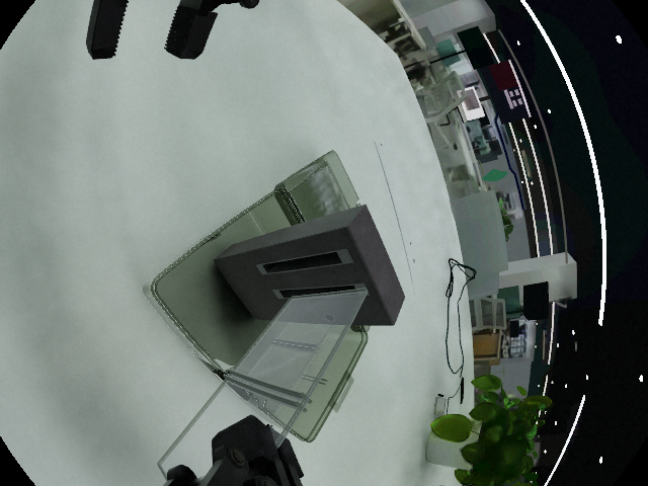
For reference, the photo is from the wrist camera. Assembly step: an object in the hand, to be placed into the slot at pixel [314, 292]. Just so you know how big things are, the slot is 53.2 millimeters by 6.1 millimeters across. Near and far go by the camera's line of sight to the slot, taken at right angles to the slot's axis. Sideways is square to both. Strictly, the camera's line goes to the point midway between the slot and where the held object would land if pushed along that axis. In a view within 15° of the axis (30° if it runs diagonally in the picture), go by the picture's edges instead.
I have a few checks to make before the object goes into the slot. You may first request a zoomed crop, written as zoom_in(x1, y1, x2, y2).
zoom_in(160, 86, 560, 486)
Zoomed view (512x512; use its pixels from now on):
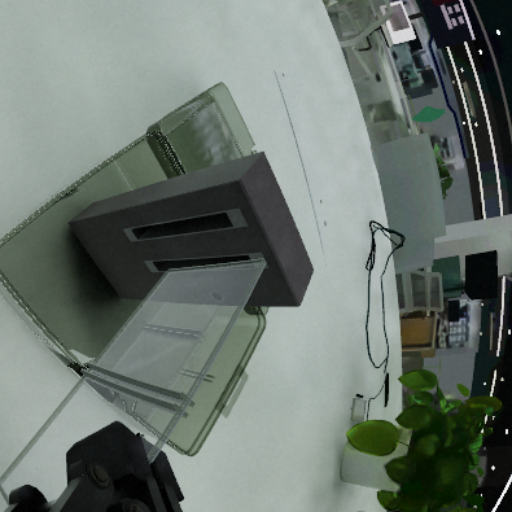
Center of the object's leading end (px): [211, 266]
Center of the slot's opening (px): [197, 264]
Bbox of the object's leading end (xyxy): [167, 258, 267, 271]
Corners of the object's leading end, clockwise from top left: [167, 269], [265, 258], [267, 261], [169, 271]
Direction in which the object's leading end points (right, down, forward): [0.45, -0.54, 0.71]
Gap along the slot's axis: 5 mm
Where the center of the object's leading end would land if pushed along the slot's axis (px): [217, 257]
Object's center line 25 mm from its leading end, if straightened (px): [176, 315]

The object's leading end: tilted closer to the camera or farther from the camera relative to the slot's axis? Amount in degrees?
0°

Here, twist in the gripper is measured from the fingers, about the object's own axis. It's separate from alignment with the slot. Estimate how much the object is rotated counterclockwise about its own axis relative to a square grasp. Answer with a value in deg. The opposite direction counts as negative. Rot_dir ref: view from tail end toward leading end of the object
0

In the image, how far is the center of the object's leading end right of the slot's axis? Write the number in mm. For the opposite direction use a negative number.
5

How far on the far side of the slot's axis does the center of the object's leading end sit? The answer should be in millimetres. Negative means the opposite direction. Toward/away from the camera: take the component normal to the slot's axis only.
-12

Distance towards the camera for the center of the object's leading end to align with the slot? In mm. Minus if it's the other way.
-12

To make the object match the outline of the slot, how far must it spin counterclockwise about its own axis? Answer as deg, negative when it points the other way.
-3
